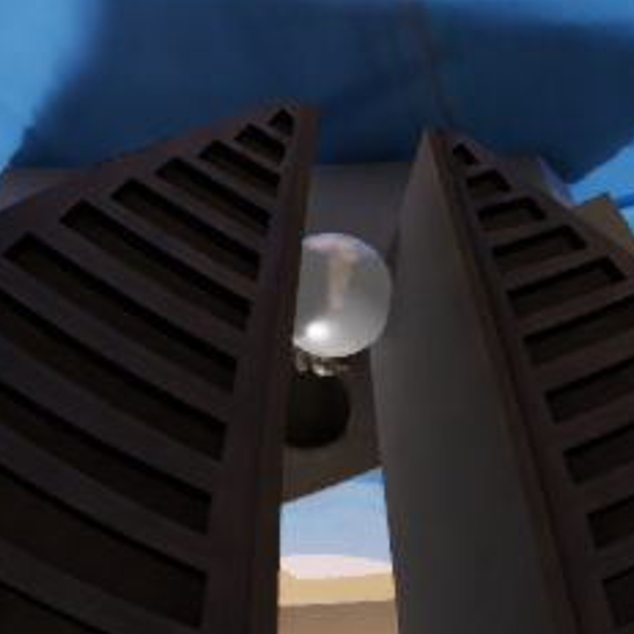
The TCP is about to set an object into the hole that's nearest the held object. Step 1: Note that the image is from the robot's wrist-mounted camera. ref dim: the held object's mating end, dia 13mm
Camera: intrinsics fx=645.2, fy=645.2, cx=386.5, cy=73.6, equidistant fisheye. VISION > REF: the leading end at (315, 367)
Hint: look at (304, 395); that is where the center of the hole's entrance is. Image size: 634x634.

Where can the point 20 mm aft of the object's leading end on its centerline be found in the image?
(338, 265)

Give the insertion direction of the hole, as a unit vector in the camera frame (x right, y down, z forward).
[-0.16, 0.62, 0.77]

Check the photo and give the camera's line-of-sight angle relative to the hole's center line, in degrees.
10°

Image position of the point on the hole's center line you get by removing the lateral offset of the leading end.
(312, 364)

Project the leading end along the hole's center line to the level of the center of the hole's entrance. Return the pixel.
(307, 398)

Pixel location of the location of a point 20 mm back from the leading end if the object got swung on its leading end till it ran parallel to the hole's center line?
(328, 324)

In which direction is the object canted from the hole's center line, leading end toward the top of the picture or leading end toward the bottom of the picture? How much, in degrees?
down, 20°
